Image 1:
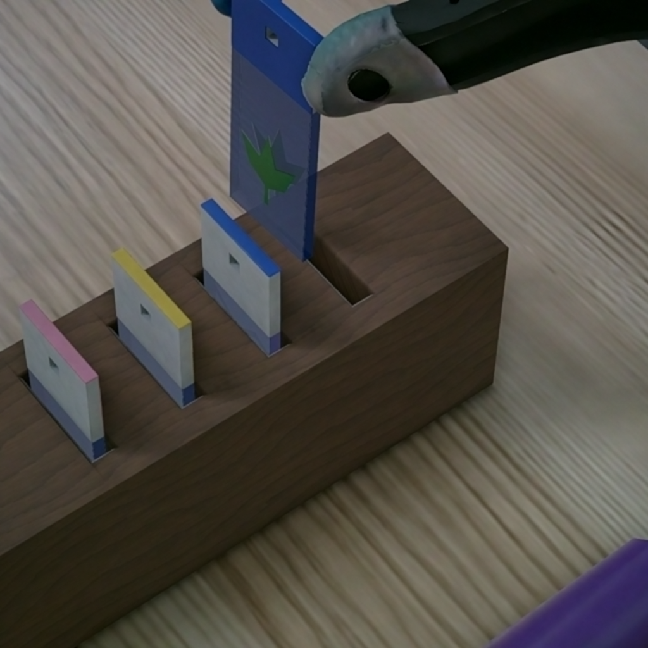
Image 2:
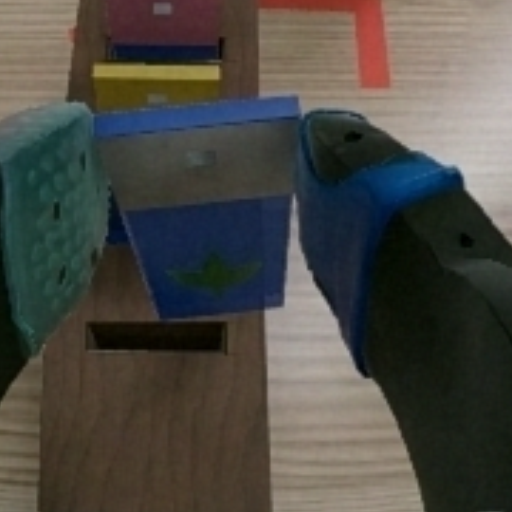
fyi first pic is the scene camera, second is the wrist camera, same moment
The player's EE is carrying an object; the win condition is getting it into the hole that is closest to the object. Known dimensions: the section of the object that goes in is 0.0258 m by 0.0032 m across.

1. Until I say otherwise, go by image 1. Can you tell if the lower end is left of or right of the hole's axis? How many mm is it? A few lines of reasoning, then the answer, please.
Lower end at x=270, y=226, hole at x=324, y=260
Gap along the axis ≈ 3.3 mm
Pushed straight in, it lands at x=270, y=235
Its miss has a component of 54.5 px left
Scale that way ≈ 4.28 px/mm
Offset = 54.5 / 4.28 = 12.7 mm
Answer: Left, 12.7 mm
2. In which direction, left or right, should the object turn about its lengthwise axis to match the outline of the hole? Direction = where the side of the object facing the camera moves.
Left
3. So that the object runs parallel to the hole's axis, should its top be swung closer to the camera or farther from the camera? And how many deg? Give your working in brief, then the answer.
If it were straight, the object would be seen about 40° from end-on
It's seen about 37° from end-on
Its top leans 40 - 37 = 3° closer to the camera, so its lower end points farther from the camera
Answer: Farther, 3°
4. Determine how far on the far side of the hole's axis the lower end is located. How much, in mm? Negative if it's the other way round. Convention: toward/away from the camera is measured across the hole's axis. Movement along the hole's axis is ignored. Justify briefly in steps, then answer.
Image 1: lower end at x=270, y=226, hole at x=324, y=260
Image 2: lower end at x=220, y=307, hole at x=154, y=337
Let g be the gap along the axis, d the offset away from image 1's camera, and s the offset to the right in image 1
s ≈ -12.8 mm
In image 1 it looks 7.7 mm out along the axis: 0.63 g + 0.78 d + 0.01 s = 7.7
In image 2 it looks 3.4 mm out along the axis: 0.28 g - 0.73 d - 0.62 s = 3.4
Solving: g = 3.2 mm, d = 7.4 mm
Answer: 7.4
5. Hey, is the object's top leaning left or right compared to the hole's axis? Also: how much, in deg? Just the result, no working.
Right, 2°
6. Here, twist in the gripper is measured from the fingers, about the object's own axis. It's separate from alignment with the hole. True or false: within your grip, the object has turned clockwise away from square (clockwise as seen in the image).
False
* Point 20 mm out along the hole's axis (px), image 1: x=326, y=204
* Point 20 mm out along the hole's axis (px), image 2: x=148, y=308
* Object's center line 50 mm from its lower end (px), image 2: x=207, y=203
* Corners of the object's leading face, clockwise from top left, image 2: x=157, y=306, x=282, y=293, x=284, y=307, x=158, y=321
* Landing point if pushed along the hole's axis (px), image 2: x=220, y=312
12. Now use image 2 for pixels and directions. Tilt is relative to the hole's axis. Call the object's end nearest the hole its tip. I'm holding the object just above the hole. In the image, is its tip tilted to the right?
Yes
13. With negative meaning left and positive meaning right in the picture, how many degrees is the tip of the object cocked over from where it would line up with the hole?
3°
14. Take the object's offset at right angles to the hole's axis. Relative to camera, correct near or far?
Near
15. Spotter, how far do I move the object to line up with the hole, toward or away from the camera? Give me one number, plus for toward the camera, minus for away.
+4.6 mm
